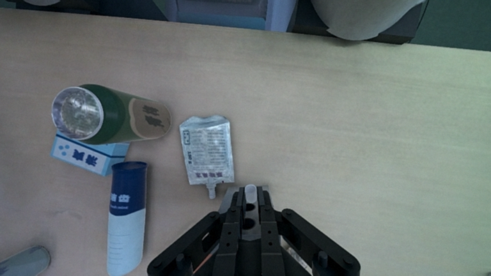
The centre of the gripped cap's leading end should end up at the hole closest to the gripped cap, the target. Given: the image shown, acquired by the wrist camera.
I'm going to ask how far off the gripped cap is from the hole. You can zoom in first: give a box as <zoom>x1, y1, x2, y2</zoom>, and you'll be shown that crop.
<zoom>210, 140, 310, 240</zoom>
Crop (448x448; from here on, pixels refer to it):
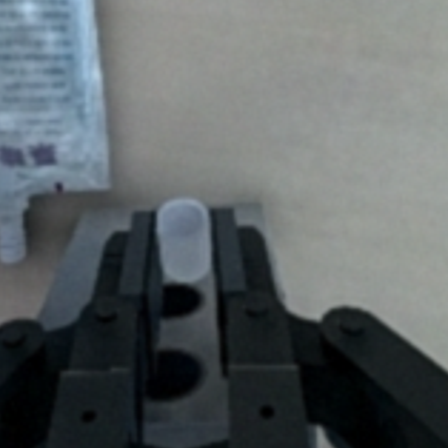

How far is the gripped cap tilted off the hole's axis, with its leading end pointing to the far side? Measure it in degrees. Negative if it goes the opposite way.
24

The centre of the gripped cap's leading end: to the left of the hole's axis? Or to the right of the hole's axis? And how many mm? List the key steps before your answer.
Leading end at (186, 264), hole at (170, 300)
Gap along the axis ≈ 13.6 mm
Pushed straight in, it lands at (189, 311)
Its miss has a component of 18.5 px right
Scale that way ≈ 3.54 px/mm
Offset = 18.5 / 3.54 = 5.2 mm
Answer: 5.2 mm right

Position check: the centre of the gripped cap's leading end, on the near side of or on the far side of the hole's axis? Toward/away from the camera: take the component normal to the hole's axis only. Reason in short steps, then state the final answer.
Leading end at (186, 264), hole at (170, 300)
Gap along the axis ≈ 13.6 mm
Pushed straight in, it lands at (189, 311)
Its miss has a component of 12.4 px to the near side
Scale that way ≈ 1.94 px/mm
Offset = 12.4 / 1.94 = 6.4 mm
Answer: Near side
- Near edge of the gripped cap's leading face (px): (188, 286)
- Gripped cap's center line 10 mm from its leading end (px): (184, 238)
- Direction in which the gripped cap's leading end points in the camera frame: [0.08, 0.88, 0.46]
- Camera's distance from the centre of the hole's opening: 20.7 cm
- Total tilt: 24°
